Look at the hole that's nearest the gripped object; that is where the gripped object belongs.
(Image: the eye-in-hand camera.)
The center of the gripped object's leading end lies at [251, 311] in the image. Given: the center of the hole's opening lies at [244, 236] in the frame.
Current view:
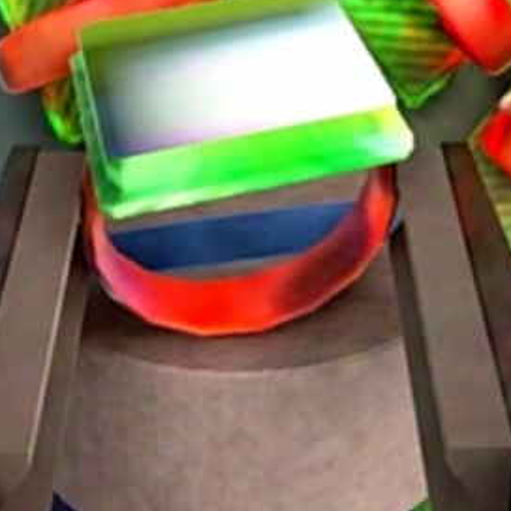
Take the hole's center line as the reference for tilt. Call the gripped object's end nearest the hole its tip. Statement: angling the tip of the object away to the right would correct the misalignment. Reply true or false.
false

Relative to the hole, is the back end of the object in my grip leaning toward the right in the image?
No

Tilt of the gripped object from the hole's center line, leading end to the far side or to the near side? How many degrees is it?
9° to the far side

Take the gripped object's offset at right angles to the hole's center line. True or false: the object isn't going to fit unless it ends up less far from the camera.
False

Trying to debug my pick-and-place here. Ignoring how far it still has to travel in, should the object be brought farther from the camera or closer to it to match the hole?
Farther

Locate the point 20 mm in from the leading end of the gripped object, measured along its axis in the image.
[242, 213]

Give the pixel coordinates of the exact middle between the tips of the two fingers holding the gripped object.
[240, 189]

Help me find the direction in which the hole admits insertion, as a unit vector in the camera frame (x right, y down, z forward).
[0.01, 0.96, 0.29]

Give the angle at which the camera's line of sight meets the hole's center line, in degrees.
60

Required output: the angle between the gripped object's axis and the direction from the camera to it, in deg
48

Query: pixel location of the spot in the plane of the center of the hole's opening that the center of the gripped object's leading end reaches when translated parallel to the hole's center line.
[252, 317]

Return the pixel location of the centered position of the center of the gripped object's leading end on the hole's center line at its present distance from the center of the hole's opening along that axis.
[244, 231]
